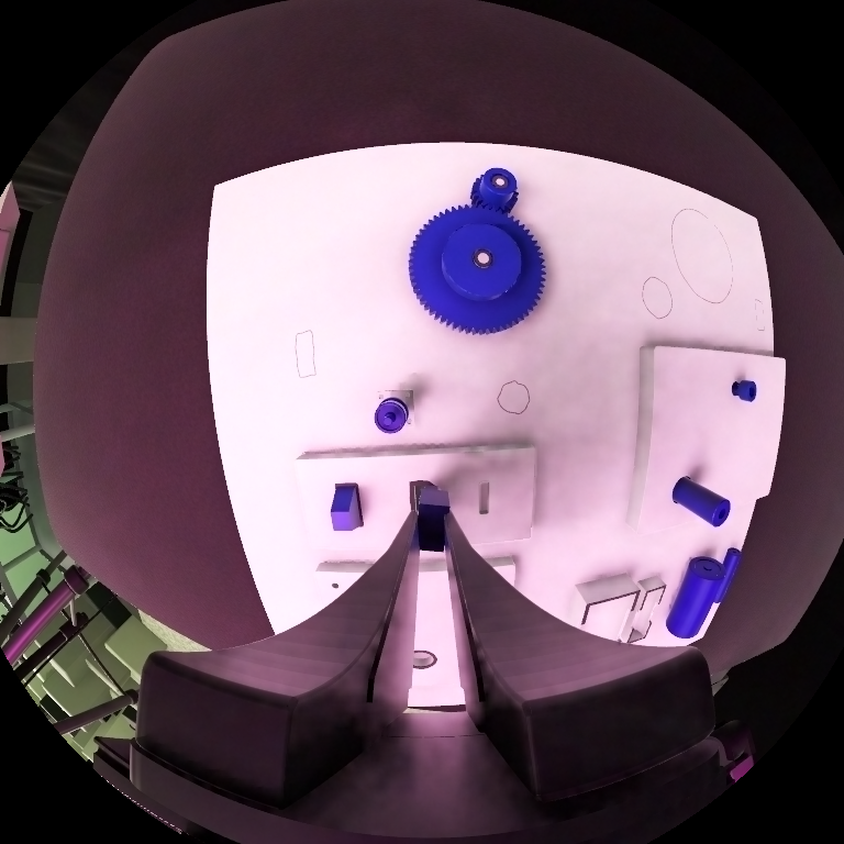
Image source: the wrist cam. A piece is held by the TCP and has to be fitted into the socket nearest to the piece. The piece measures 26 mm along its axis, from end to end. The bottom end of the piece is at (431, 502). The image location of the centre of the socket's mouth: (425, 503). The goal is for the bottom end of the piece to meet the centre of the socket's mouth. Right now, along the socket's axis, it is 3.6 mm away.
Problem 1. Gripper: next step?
Move the piece 0.3 cm left and 0.2 cm away from the camera. Then slide it straight in.
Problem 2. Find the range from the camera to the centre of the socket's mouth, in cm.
15.9 cm
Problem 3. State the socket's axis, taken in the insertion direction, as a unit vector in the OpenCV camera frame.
[0.01, -0.18, 0.98]
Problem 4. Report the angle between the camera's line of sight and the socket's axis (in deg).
25°
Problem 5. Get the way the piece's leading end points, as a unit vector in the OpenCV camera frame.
[0.03, -0.17, 0.98]
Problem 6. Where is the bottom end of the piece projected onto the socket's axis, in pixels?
(425, 506)
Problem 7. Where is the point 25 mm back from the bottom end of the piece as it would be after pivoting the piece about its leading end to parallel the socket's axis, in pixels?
(433, 527)
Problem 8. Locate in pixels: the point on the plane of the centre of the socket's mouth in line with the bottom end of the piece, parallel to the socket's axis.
(431, 499)
